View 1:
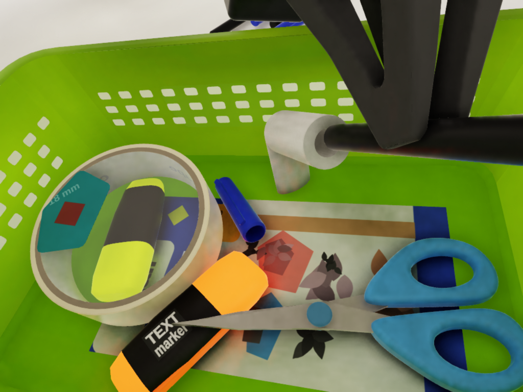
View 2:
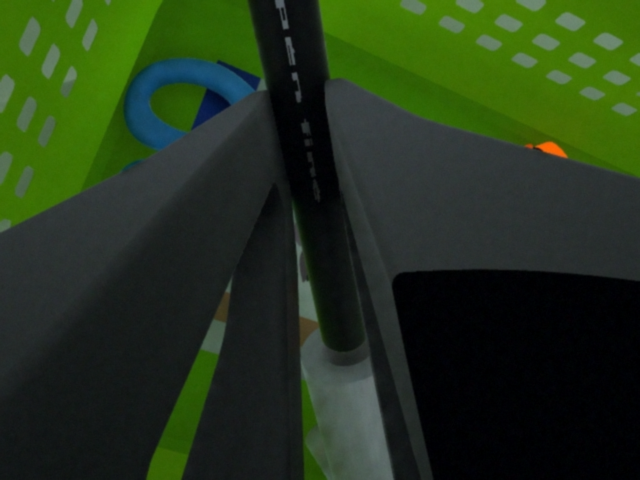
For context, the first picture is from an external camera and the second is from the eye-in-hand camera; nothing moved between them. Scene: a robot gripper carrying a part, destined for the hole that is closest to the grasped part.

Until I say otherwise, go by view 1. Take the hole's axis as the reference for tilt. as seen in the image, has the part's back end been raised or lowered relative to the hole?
it's been raised.
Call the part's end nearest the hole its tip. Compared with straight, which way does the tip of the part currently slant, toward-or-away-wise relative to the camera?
Away from the camera
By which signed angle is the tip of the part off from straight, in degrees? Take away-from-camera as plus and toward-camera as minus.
+3°
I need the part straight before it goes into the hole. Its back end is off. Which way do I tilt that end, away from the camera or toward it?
Away from the camera.
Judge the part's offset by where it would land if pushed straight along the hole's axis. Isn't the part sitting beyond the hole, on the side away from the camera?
No
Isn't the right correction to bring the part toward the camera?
No
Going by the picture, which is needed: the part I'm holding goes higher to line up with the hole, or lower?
lower
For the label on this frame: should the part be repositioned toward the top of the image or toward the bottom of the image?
Bottom
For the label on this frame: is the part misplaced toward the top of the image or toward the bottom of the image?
Top
